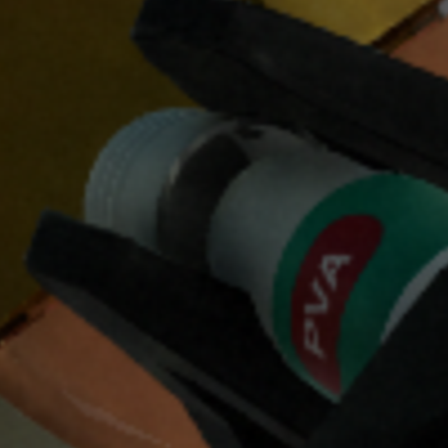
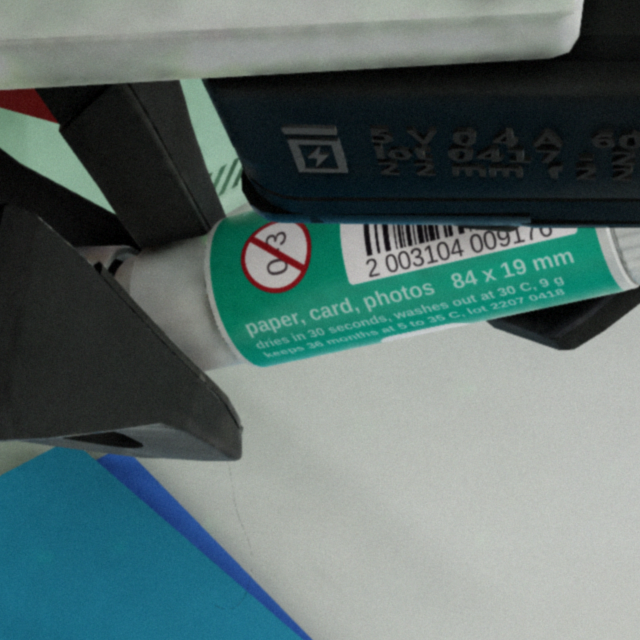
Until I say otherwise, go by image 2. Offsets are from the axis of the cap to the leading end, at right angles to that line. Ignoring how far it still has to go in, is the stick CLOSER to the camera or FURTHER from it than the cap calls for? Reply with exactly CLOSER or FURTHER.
CLOSER

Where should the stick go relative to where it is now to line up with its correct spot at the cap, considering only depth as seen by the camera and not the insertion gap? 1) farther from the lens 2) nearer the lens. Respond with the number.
1

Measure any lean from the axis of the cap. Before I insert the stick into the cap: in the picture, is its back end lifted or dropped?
Lifted

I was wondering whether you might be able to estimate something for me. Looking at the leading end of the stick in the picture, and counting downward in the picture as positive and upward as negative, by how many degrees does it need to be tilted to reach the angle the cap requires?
-11°

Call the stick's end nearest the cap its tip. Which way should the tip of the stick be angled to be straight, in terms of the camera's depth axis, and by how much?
Toward the camera, 6°

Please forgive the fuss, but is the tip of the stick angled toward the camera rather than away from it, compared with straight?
No

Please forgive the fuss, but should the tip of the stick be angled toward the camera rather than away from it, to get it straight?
Yes
